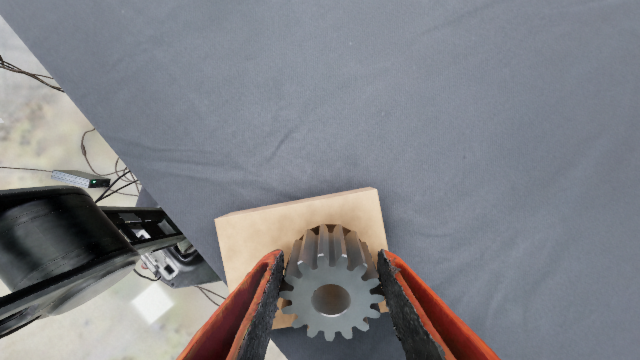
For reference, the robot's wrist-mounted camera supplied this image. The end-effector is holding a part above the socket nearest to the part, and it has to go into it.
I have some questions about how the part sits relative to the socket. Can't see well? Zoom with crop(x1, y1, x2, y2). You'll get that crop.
crop(250, 150, 410, 310)
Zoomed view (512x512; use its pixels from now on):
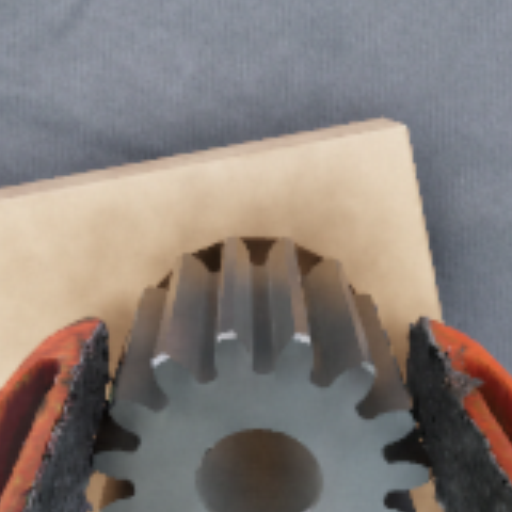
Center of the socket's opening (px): (254, 356)
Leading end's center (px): (255, 351)
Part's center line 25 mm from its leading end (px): (259, 480)
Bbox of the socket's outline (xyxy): [135, 237, 376, 474]
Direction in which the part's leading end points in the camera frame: [0.03, -0.24, 0.97]
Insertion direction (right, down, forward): [0.04, -0.03, 1.00]
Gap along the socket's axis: 10.1 mm
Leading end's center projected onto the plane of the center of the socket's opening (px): (254, 326)
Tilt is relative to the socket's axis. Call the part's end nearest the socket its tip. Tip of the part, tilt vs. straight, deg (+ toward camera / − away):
12°
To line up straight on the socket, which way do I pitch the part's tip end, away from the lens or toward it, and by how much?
Away from the lens, 12°
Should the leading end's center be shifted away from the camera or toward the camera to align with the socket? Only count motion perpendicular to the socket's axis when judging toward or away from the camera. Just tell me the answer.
Away
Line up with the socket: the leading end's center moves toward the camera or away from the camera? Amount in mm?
Away, 5.6 mm
